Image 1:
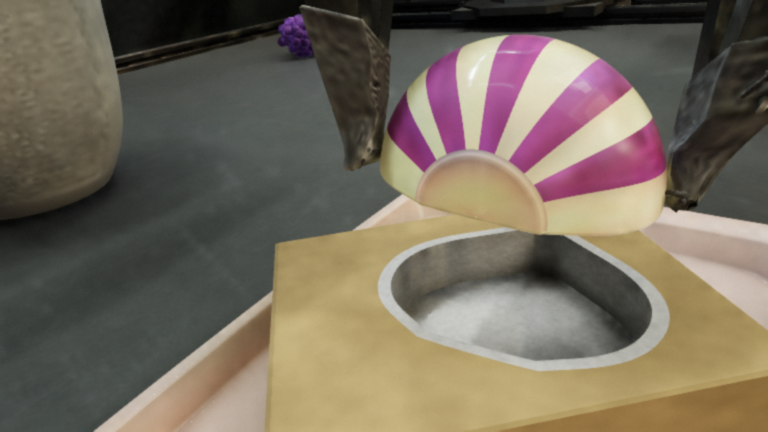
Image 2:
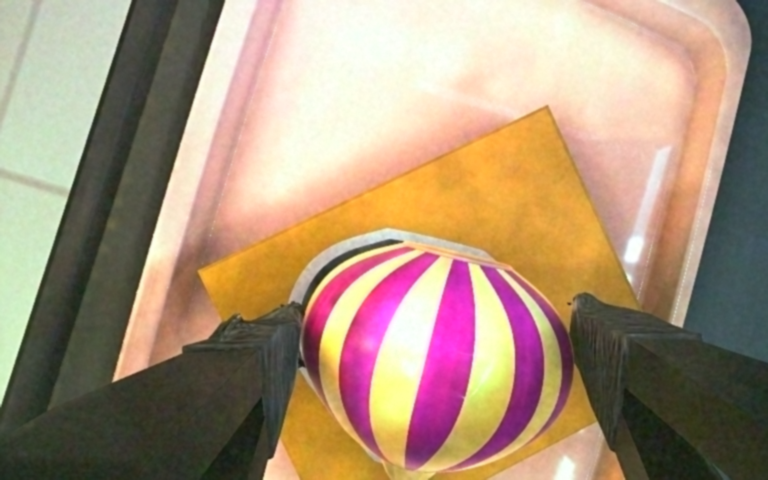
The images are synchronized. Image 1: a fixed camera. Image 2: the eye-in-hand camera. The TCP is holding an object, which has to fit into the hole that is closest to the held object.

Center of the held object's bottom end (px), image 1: (511, 185)
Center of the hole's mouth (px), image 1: (512, 285)
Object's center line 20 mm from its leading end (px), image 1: (524, 89)
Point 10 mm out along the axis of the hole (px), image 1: (513, 248)
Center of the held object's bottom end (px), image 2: (433, 351)
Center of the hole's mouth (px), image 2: (414, 336)
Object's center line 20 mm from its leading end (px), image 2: (440, 373)
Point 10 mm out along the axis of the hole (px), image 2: (421, 342)
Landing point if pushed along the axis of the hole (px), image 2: (416, 334)
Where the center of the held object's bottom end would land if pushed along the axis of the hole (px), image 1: (511, 286)

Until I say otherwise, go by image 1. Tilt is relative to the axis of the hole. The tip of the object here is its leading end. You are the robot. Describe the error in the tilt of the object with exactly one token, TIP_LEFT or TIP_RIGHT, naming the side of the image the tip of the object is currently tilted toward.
TIP_LEFT

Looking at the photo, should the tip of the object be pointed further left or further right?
It should be pointed further right.

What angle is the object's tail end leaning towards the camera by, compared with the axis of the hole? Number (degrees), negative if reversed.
-2.0

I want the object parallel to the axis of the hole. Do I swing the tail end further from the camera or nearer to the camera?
Nearer

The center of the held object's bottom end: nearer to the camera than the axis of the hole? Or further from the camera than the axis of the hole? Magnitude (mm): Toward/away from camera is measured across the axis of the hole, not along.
Nearer, 0.3 mm

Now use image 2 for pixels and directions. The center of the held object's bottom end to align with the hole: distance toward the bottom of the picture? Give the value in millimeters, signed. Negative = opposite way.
0.3

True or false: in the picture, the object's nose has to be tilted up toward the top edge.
False
